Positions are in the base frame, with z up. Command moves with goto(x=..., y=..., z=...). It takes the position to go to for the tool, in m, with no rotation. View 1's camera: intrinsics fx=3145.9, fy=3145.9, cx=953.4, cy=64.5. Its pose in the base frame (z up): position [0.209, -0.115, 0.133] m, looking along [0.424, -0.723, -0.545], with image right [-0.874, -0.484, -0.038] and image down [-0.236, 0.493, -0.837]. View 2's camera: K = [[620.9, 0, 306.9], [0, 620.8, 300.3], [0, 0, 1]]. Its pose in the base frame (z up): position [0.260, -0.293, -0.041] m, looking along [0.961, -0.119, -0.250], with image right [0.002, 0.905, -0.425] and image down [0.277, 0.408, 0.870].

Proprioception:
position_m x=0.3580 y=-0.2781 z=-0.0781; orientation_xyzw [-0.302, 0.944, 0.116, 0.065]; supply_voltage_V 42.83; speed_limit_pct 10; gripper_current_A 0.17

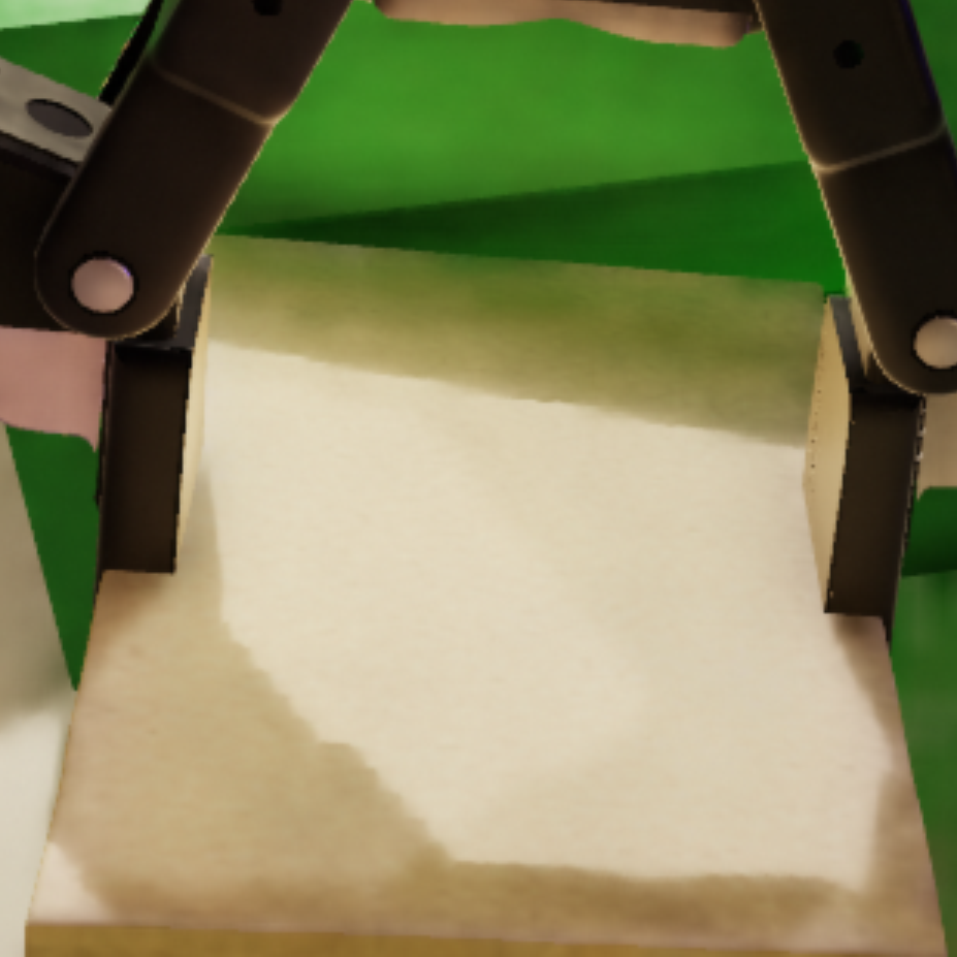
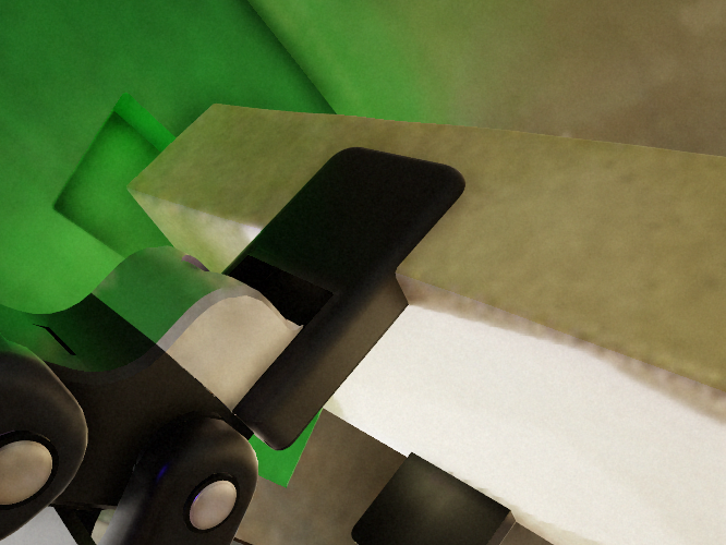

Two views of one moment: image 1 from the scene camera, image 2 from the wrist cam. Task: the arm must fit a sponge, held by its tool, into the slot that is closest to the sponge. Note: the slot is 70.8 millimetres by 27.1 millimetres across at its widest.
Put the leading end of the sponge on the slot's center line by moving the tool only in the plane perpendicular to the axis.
goto(x=0.3545, y=-0.2808, z=-0.0785)
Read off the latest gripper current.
0.17 A
